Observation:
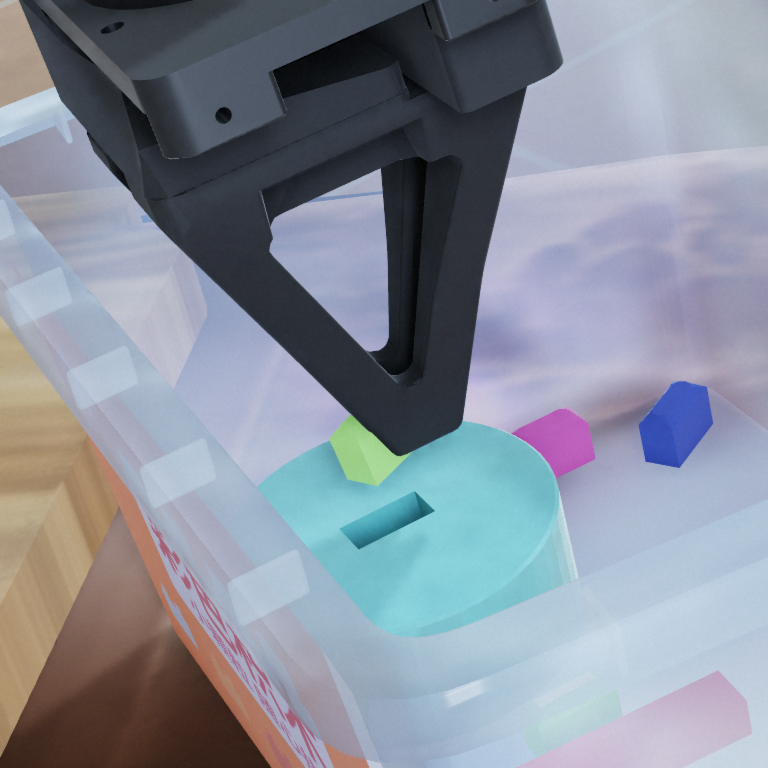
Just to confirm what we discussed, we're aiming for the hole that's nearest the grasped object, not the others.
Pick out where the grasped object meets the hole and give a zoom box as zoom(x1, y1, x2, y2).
zoom(330, 370, 550, 590)
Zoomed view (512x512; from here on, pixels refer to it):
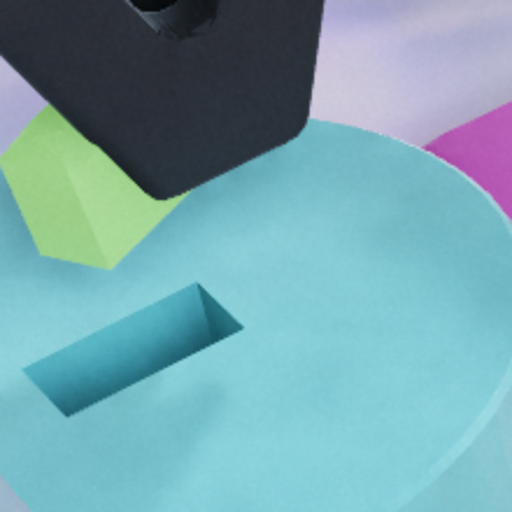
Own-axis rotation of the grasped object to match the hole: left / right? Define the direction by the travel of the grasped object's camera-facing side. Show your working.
Across its lower end, its midline runs from [75, 262] to [198, 142]
Matched to the hole, that would run from [53, 252] to [220, 151]
So it's rolled about 22° right
Final answer: Left
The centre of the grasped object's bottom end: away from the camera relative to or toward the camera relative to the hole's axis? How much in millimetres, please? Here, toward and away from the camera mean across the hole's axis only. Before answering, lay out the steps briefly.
Lower end at [137, 201], hole at [132, 348]
Gap along the axis ≈ 13.2 mm
Pushed straight in, it lands at [172, 330]
Its miss has a component of 7.5 px away from the camera
Scale that way ≈ 7.17 px/mm
Offset = 7.5 / 7.17 = 1.0 mm
Final answer: Away, 1.0 mm
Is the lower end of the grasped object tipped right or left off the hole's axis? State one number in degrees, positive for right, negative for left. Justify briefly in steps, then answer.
Lower end at [137, 201]
10 mm back along its center line: [94, 102]
If it were straight, that would be at [110, 101]
The difference has a component of 15.5 px left
At about 12.56 px/mm, that's 15.5 / 12.56 = 1.2 mm
Its top leans asin(1.2 / 10) = 7° that way, so its lower end points right
Final answer: 7
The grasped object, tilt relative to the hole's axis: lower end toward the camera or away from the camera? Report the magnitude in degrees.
Toward, 3°
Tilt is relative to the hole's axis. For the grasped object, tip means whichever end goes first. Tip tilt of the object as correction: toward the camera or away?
As correction, the tip should be tilted 3° away from the camera.
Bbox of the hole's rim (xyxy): [20, 281, 245, 418]
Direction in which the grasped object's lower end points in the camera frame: [0.34, 0.80, 0.49]
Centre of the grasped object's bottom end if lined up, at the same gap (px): [96, 220]
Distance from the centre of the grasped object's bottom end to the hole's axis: 3.7 mm
